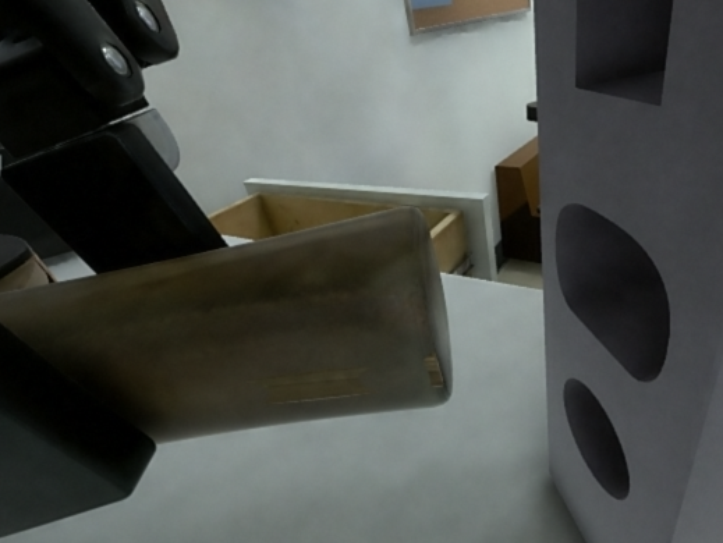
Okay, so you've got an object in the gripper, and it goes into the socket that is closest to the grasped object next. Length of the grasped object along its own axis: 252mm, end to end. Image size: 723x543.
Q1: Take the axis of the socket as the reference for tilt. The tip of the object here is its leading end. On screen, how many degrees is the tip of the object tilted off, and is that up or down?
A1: 5°, down

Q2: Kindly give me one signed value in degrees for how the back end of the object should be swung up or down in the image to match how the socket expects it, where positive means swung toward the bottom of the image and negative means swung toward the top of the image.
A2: +5°

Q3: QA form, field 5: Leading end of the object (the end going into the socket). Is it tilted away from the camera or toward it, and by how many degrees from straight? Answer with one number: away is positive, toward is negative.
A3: -12°

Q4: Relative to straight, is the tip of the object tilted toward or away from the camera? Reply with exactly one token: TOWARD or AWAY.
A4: TOWARD

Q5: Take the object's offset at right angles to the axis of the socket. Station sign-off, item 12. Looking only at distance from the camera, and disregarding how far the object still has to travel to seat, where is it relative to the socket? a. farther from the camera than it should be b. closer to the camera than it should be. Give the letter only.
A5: b

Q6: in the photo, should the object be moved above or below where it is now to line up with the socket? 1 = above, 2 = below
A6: 2

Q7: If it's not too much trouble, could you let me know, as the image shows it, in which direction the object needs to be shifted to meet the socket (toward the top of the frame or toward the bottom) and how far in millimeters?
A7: Toward the bottom of the frame, 6.6 mm

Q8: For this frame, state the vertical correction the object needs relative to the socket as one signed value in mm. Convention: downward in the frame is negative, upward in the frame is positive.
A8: -6.6 mm
